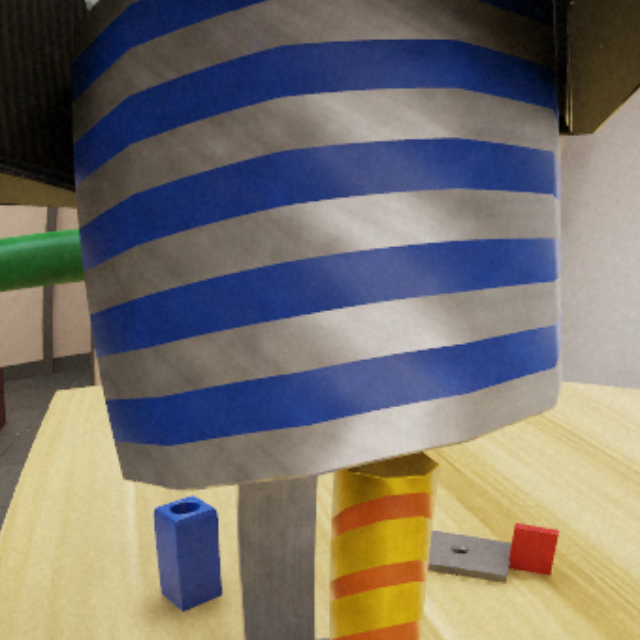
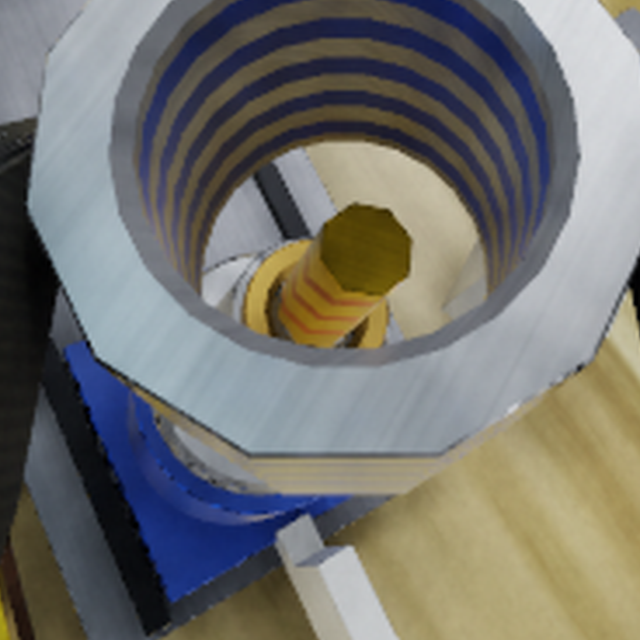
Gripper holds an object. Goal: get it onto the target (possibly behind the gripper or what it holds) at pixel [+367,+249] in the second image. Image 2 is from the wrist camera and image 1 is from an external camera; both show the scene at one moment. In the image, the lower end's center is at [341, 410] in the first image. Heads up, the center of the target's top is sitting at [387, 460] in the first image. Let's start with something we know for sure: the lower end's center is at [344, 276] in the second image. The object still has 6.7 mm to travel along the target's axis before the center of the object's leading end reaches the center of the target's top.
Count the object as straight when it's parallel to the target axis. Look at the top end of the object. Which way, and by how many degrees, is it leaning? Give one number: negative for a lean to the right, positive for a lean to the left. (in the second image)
+13°
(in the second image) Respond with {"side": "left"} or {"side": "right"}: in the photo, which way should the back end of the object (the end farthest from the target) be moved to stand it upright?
{"side": "right"}
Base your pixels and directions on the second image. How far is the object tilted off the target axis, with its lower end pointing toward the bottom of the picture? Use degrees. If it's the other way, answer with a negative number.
-1
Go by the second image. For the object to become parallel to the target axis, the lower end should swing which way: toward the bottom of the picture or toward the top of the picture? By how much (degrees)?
Down, 1°
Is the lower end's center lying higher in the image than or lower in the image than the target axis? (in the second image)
Lower
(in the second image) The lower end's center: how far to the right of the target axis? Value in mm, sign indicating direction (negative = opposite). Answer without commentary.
-4.4
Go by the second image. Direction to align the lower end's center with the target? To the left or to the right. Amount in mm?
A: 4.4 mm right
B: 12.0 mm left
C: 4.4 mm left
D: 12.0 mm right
A
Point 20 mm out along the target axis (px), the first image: [410, 286]
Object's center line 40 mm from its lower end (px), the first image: [318, 41]
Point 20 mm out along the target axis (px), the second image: [412, 195]
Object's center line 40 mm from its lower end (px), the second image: [345, 147]
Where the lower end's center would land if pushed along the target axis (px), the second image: [332, 290]
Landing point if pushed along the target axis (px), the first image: [336, 469]
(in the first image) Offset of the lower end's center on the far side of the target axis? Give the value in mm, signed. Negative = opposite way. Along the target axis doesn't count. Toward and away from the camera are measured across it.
-3.9
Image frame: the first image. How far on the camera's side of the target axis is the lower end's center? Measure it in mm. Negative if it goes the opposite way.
3.9
